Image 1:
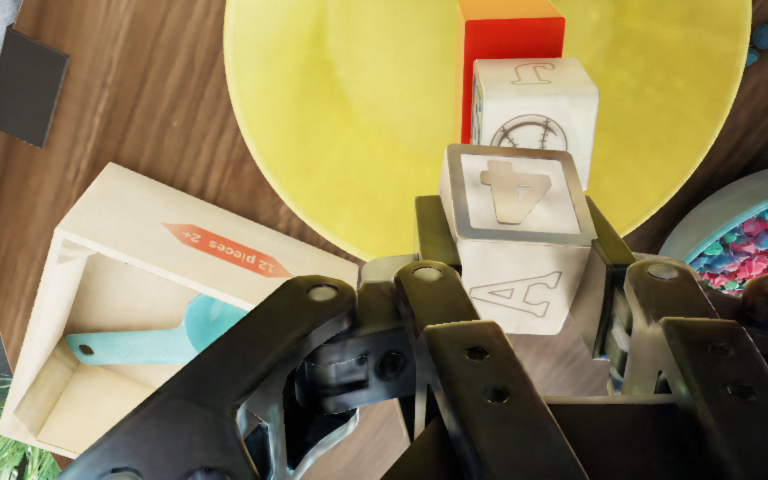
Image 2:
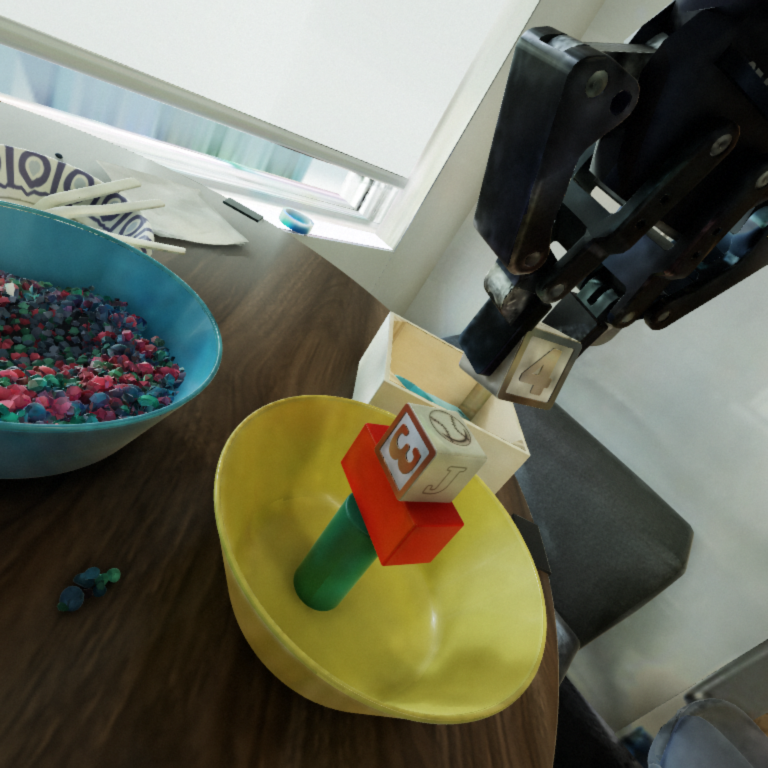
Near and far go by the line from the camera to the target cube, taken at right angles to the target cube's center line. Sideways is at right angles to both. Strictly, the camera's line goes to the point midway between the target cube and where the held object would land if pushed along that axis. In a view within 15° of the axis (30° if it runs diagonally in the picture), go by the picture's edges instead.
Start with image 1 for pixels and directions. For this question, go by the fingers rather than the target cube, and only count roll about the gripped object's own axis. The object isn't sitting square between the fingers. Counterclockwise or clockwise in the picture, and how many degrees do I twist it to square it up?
Counterclockwise, 5°
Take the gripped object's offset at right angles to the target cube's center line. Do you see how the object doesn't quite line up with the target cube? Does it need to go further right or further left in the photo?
It needs to go further right.
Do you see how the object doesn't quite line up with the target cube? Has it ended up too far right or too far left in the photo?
It's ended up too far left.
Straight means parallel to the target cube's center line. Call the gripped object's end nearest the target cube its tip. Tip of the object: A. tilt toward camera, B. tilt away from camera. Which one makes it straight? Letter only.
B
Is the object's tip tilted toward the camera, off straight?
Yes.
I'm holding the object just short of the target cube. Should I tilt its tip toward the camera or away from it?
Away from the camera.
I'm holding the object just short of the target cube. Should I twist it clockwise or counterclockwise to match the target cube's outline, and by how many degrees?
Counterclockwise, 7 degrees.
